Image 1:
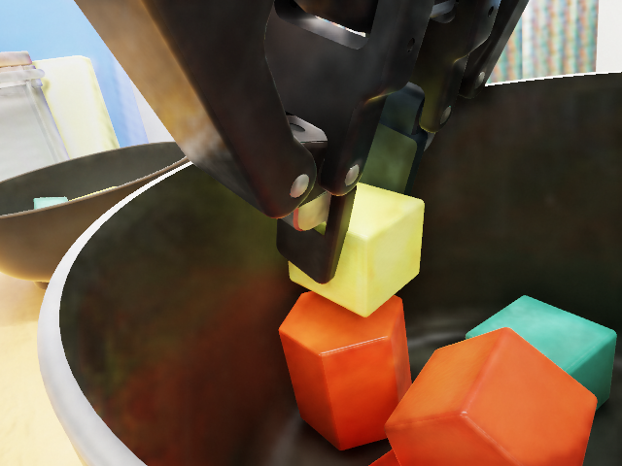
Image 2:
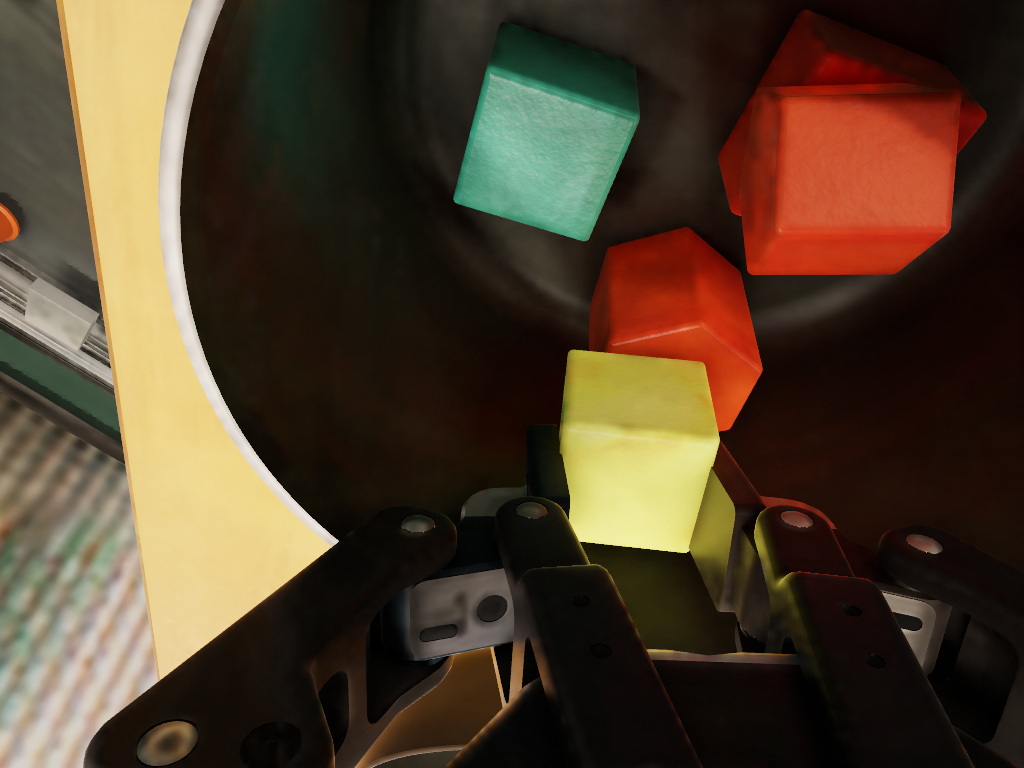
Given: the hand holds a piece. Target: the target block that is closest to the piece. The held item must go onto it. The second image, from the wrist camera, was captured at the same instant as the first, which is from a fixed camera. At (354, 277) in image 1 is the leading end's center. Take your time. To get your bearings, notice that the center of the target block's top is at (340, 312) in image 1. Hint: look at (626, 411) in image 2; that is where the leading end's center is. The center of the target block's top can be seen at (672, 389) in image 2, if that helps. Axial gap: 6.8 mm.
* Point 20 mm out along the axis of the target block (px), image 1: (331, 259)
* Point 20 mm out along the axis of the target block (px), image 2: (679, 452)
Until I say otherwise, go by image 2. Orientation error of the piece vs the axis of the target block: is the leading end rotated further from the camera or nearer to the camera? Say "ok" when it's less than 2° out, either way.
Further
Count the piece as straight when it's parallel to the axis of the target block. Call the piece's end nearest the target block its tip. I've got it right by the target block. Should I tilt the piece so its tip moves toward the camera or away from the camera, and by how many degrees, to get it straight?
Tip toward the camera, 9°
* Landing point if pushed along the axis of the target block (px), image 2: (625, 390)
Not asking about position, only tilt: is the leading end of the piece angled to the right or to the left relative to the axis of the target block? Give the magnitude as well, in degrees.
Left, 1°
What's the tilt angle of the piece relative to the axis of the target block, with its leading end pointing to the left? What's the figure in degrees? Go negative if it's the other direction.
1
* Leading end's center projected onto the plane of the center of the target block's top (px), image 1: (356, 294)
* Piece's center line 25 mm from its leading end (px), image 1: (353, 211)
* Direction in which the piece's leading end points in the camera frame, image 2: [0.10, -0.58, 0.81]
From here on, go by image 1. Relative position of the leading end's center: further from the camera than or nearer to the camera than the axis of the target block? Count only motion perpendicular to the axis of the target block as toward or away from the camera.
Further
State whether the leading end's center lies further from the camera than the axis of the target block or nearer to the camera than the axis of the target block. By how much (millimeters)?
Further, 9 mm
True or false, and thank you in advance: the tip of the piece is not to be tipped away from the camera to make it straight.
True
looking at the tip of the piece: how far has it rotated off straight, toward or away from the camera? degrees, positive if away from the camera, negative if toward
+5°
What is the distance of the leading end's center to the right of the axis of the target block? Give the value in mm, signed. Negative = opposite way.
6
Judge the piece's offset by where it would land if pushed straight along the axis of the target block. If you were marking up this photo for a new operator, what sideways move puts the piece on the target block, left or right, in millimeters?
Left, 6 mm
